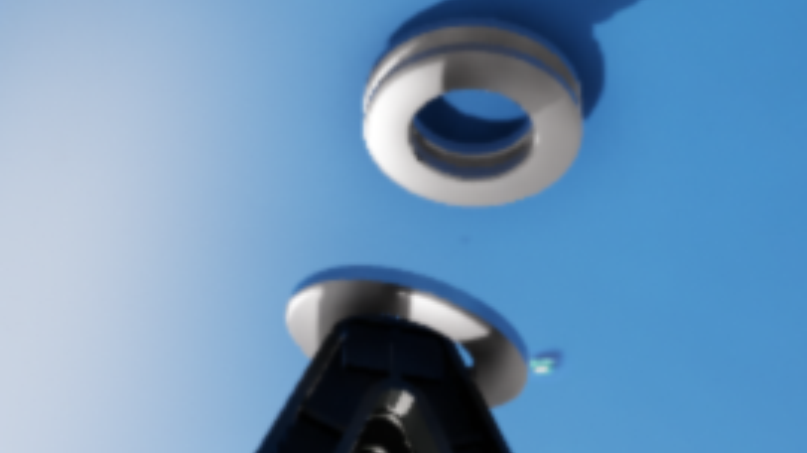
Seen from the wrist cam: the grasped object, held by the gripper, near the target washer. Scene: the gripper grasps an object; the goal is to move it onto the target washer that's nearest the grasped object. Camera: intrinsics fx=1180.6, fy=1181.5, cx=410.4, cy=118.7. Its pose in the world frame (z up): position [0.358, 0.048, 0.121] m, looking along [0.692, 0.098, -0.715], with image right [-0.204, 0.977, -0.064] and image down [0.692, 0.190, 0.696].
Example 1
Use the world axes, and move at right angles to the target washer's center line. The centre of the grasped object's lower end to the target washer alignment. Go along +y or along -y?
+y
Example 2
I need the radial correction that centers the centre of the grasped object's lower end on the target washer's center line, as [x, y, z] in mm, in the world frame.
[-4.7, 5.9, 0.0]
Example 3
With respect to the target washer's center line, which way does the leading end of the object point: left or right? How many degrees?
Right, 11 degrees
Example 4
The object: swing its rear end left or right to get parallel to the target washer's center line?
Right
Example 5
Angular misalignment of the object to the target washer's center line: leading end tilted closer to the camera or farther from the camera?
Closer
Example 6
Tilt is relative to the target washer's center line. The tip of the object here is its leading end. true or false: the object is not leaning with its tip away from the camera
true
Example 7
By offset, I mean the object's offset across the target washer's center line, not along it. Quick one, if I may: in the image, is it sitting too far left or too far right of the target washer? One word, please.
left
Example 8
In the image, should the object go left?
No
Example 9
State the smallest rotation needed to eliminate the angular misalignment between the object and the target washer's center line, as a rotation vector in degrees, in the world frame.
[-10, -9, 0]
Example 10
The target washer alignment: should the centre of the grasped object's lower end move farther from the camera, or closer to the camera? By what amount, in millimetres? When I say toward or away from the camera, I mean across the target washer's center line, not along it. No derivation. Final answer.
Closer, 3.5 mm
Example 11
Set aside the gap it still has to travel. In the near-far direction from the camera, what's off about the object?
It's too far from the camera.
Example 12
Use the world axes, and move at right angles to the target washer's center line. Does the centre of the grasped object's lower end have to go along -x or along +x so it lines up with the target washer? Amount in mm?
-x, 4.7 mm
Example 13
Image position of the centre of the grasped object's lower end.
(408, 334)
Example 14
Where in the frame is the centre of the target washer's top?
(472, 137)
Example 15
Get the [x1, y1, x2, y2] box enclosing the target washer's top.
[364, 55, 581, 209]
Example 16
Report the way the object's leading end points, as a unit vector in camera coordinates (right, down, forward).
[0.26, -0.76, 0.60]
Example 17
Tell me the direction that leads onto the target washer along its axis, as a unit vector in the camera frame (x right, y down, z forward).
[0.06, -0.70, 0.71]
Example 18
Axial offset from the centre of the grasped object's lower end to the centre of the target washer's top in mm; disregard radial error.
30.7 mm
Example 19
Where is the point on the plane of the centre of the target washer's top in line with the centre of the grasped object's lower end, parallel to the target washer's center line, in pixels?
(423, 152)
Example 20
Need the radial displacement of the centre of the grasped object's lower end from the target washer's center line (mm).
7.5 mm
